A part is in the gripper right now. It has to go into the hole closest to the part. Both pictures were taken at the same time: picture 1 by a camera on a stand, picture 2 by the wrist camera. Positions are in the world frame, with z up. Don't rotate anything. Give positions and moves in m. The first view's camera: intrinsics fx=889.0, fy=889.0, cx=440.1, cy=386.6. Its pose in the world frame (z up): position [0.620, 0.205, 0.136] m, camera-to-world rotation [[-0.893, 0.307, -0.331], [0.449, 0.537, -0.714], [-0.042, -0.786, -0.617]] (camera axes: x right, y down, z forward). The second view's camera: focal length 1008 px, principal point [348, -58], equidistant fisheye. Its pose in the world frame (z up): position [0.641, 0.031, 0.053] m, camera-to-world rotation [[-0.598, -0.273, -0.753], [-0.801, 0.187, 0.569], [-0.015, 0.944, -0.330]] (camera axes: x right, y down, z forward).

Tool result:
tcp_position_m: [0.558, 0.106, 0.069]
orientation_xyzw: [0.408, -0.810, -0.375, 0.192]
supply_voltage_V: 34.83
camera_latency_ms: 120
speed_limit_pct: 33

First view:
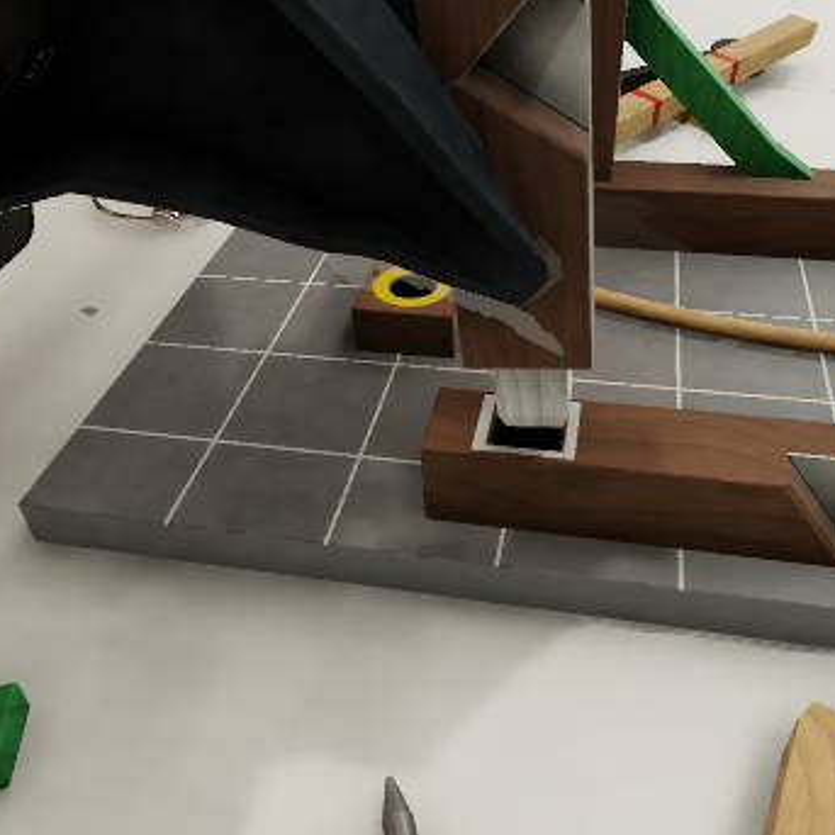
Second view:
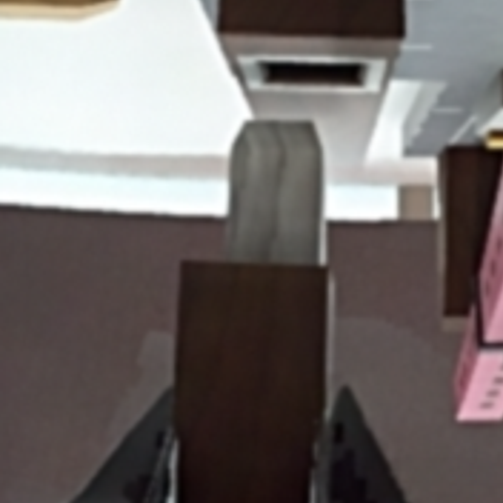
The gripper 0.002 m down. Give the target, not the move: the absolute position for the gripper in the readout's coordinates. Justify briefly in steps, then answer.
Now at [0.558, 0.106, 0.069]
Move by [0.000, 0.000, -0.002]
x: 0.558 + 0.000 = 0.558
y: 0.106 + 0.000 = 0.106
z: 0.069 - 0.002 = 0.067
Answer: [0.558, 0.106, 0.067]

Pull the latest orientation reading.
[0.408, -0.810, -0.375, 0.192]

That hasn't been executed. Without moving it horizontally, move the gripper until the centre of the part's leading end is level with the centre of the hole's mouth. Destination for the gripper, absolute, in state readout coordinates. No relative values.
[0.558, 0.106, 0.063]
